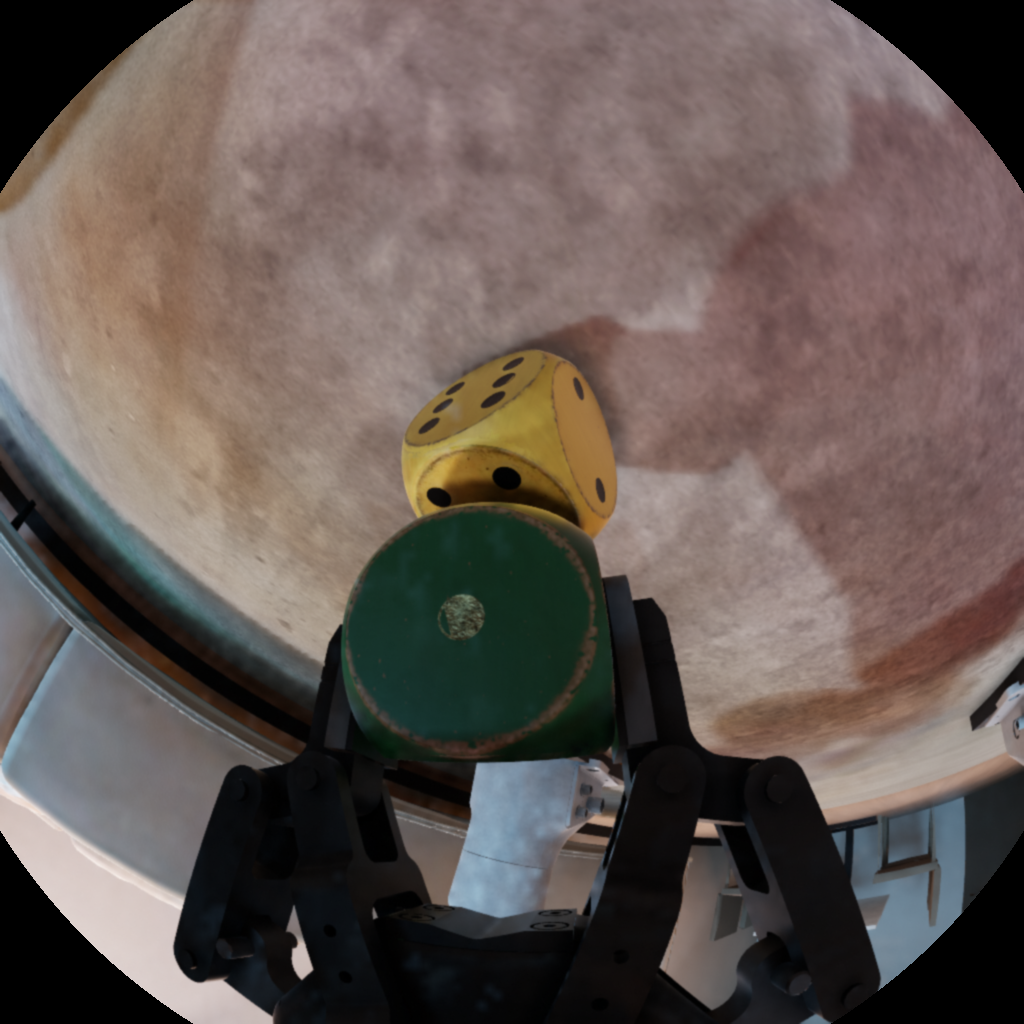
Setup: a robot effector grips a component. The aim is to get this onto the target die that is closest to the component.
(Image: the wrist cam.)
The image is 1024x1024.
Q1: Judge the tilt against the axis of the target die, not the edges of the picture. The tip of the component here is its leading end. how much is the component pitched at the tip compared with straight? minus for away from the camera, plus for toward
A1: +7°
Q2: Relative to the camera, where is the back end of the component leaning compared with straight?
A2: Away from the camera
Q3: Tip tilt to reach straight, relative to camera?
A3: 7° away from the camera.
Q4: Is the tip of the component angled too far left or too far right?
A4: Too far left
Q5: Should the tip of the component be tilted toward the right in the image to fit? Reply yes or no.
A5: yes
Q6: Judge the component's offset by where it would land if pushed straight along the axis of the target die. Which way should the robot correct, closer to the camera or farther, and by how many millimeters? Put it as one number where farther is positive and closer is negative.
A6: -2 mm
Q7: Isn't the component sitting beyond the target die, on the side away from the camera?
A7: Yes
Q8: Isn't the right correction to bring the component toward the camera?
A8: Yes
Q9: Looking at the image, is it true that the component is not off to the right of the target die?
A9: No
